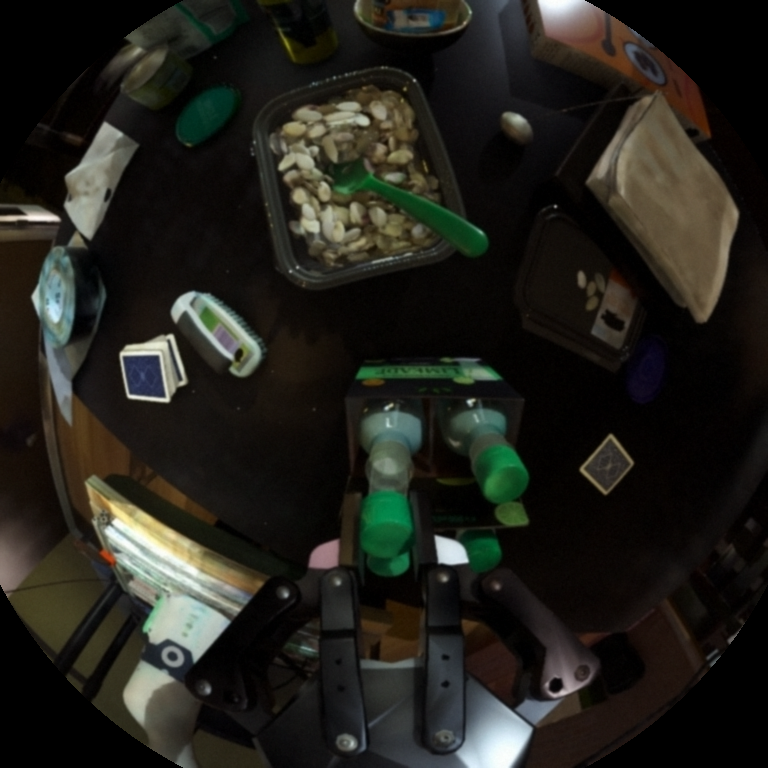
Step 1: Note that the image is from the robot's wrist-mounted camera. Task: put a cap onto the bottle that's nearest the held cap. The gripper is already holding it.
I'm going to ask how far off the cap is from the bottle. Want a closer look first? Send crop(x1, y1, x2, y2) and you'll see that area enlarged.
crop(320, 470, 420, 570)
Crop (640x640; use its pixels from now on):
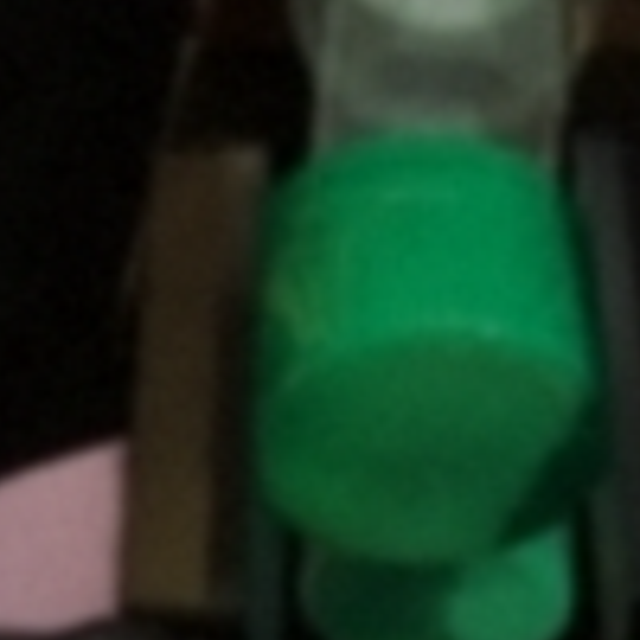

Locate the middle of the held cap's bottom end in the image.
[417, 260]

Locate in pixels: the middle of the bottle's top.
[436, 141]

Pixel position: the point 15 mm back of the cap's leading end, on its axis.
[426, 406]

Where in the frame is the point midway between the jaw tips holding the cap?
[420, 216]

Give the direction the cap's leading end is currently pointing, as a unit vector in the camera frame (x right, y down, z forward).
[-0.04, -0.30, 0.95]

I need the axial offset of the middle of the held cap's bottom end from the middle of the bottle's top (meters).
0.0104 m

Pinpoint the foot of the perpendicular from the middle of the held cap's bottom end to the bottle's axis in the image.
[431, 229]

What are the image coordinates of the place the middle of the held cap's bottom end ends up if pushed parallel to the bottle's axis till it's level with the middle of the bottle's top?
[423, 172]

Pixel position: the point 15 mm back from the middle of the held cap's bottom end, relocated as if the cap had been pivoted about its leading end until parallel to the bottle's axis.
[407, 405]

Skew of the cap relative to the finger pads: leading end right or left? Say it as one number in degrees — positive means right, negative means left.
-1

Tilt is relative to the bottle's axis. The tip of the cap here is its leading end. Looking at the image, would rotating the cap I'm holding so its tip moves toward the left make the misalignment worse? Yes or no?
Yes

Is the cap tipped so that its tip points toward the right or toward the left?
Its tip points toward the left.

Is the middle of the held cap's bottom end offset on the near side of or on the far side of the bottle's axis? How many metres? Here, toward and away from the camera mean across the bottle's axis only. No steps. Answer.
far side, 0.0031 m

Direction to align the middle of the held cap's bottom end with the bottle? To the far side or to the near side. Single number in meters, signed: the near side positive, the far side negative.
0.0031
